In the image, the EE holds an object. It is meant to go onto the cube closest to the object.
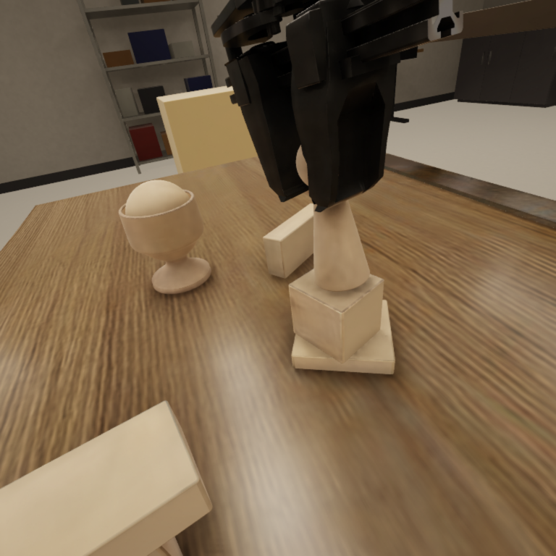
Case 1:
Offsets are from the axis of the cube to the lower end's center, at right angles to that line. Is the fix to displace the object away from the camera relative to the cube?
No

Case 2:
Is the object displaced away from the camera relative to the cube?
Yes

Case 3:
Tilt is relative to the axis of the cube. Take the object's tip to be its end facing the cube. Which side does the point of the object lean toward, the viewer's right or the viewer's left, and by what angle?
The viewer's right, 6°

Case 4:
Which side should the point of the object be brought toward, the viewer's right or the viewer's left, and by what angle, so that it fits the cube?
The viewer's left, 6°

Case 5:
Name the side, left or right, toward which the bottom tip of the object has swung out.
right

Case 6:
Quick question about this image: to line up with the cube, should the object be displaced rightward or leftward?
It should be displaced leftward.
